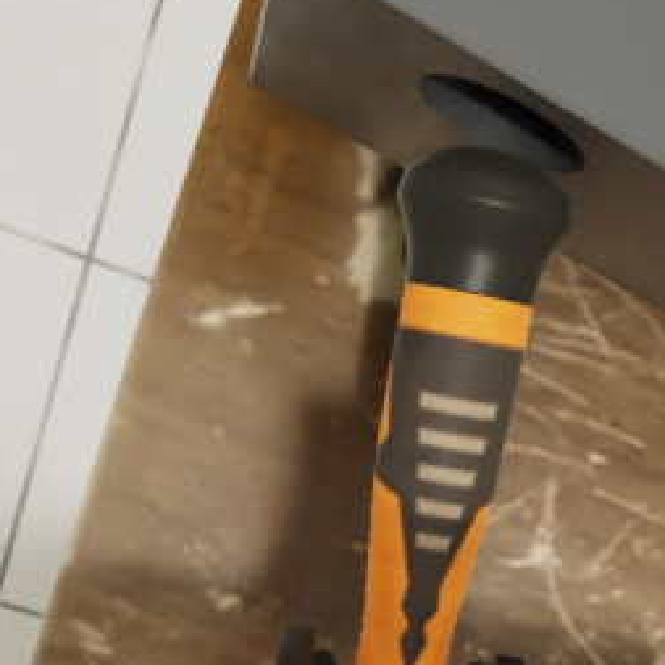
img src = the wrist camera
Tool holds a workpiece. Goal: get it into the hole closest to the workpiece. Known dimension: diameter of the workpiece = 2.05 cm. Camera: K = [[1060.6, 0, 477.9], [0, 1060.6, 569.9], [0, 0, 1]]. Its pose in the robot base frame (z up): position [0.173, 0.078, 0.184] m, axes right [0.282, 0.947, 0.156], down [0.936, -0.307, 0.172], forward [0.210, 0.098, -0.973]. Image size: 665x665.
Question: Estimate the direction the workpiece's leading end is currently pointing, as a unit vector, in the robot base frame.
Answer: [-0.89, 0.45, 0.07]

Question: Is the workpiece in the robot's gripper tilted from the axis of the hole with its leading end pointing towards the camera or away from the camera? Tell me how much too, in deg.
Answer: 5° towards

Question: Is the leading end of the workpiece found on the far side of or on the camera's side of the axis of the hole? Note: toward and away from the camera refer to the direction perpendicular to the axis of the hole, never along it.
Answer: camera's side

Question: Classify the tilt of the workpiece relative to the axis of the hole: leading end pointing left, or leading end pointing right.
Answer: left

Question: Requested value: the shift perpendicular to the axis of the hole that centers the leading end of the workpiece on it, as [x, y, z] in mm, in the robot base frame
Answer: [-0.2, -0.2, -5.2]

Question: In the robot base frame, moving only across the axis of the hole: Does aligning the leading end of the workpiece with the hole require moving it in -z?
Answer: yes
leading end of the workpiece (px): [496, 150]
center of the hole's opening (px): [501, 125]
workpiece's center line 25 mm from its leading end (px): [455, 369]
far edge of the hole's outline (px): [491, 148]
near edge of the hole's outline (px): [513, 98]
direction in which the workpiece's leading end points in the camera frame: [0.19, -0.96, -0.21]
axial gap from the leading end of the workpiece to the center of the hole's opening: 4.1 mm
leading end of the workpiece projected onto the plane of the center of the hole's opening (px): [511, 116]
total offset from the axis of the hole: 5.2 mm
